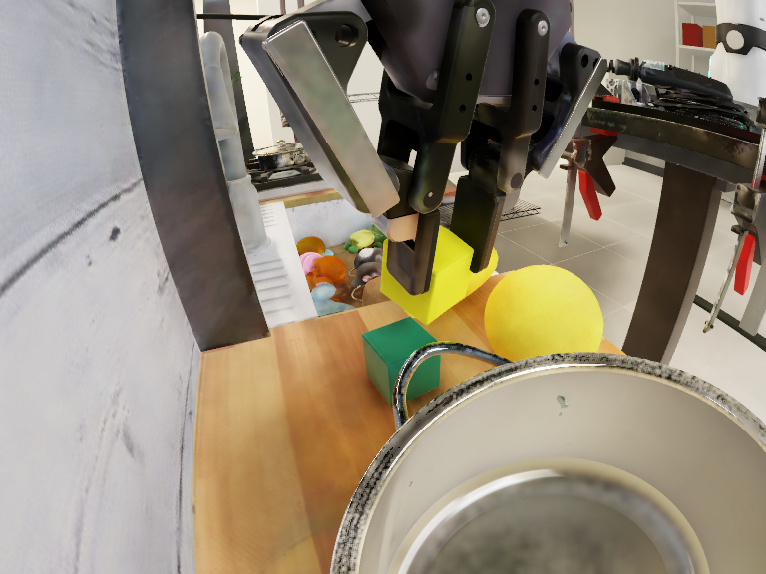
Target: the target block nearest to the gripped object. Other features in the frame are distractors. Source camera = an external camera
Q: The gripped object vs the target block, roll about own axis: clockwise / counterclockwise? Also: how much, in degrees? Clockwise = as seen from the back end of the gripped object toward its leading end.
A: Counterclockwise, 16 deg

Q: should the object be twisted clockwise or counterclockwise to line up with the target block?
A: clockwise

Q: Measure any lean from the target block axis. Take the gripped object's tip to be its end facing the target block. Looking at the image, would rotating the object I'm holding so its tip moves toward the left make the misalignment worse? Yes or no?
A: Yes

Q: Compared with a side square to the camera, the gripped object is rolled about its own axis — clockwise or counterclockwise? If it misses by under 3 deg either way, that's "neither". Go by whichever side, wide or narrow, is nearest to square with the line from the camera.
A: Clockwise

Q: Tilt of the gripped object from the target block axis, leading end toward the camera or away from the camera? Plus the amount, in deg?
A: Away, 12 deg

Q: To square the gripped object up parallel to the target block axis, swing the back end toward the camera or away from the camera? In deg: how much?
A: Away, 12 deg

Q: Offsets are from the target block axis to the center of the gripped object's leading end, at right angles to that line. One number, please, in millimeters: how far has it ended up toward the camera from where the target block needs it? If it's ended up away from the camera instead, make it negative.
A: -5 mm

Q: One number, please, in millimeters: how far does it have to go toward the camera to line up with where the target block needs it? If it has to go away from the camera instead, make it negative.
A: +5 mm

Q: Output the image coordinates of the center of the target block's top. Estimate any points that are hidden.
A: (400, 338)

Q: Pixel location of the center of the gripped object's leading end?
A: (423, 294)

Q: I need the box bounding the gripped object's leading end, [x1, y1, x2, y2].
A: [379, 266, 466, 326]

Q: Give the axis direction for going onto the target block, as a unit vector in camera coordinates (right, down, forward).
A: [0.07, 0.87, 0.50]

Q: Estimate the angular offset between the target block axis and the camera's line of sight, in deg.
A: 52 deg

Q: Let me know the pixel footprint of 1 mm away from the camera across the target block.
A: 1.3

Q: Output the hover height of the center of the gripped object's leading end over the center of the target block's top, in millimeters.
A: 22 mm

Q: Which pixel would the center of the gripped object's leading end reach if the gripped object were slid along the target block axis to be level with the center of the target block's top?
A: (423, 331)

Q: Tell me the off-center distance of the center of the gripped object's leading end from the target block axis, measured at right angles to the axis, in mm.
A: 13 mm
